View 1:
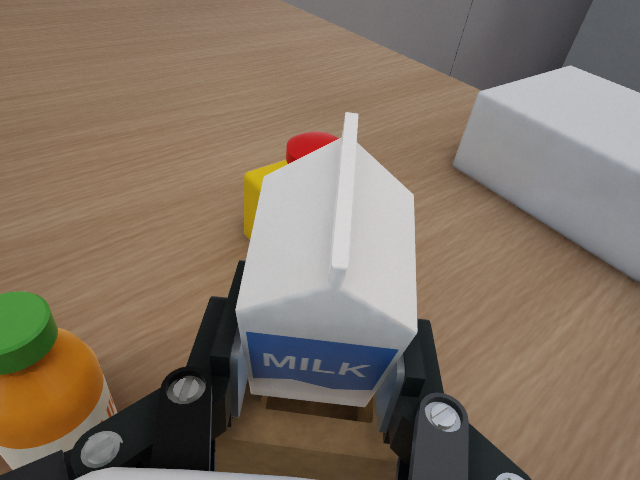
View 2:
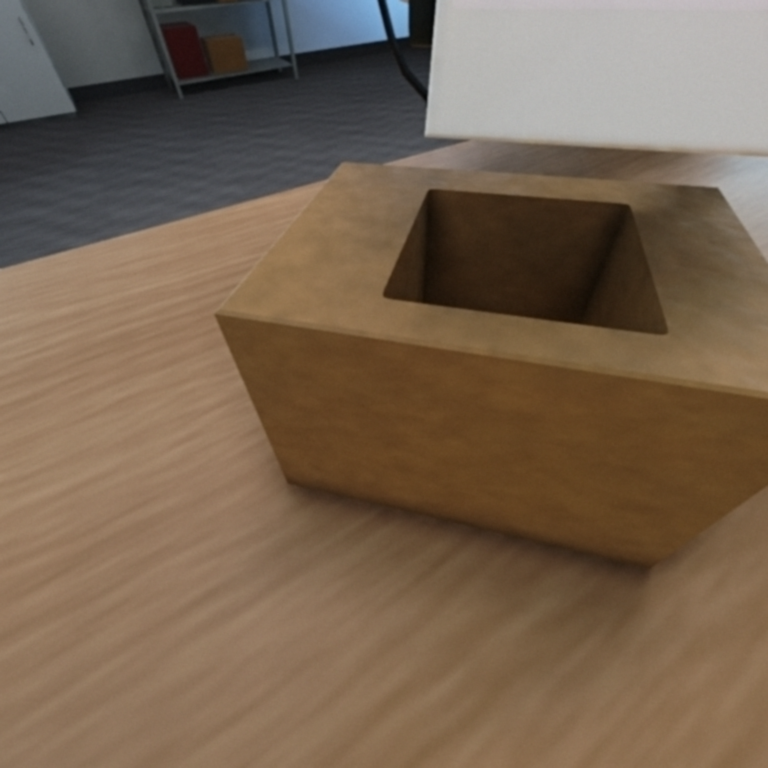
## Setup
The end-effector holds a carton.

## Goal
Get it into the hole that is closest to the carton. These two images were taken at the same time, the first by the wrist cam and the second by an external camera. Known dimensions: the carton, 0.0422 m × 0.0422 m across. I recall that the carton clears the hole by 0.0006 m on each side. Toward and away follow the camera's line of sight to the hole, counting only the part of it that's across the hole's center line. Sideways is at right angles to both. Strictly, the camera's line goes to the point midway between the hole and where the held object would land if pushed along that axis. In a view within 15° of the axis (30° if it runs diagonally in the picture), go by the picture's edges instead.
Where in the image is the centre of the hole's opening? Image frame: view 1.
(320, 366)
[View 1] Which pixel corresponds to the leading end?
(313, 345)
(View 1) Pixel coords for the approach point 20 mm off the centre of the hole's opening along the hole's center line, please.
(326, 337)
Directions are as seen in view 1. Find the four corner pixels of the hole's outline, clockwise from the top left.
(277, 318), (372, 331), (372, 423), (259, 407)
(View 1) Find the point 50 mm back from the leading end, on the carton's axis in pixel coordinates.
(325, 286)
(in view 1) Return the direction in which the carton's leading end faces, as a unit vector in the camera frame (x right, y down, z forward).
[-0.08, 0.54, 0.84]
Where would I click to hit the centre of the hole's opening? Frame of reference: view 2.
(520, 245)
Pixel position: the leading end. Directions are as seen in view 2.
(574, 142)
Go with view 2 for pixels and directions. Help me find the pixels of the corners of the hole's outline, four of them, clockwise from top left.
(428, 188), (629, 203), (670, 336), (380, 298)
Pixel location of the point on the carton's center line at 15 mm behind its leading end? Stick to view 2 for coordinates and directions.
(606, 16)
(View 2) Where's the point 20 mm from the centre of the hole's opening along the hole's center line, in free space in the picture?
(550, 123)
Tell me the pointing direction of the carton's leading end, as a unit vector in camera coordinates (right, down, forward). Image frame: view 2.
[-0.04, 0.84, 0.55]
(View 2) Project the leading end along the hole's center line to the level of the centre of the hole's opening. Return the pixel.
(545, 240)
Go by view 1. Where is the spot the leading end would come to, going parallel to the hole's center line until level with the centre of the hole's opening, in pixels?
(309, 370)
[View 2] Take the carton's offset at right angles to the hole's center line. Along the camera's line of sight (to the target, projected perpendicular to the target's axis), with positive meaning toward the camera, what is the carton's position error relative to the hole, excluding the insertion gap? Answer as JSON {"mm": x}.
{"mm": -3}
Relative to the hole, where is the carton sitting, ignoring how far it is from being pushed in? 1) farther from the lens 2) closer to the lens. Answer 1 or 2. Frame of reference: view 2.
1
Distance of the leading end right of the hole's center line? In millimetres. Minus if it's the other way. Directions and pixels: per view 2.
4
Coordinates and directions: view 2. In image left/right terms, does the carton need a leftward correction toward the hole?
Yes
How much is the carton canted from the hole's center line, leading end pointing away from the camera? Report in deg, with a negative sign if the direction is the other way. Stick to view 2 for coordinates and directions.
-16
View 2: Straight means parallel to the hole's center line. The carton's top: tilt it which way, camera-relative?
Toward the camera.
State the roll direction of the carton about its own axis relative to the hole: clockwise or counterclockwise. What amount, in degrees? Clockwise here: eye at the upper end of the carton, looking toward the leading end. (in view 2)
Counterclockwise, 1°
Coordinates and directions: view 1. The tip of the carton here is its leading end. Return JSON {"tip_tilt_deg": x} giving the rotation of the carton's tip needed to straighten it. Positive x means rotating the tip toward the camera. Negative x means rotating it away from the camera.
{"tip_tilt_deg": 16}
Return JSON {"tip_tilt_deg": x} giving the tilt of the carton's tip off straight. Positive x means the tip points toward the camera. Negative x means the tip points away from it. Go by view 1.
{"tip_tilt_deg": -16}
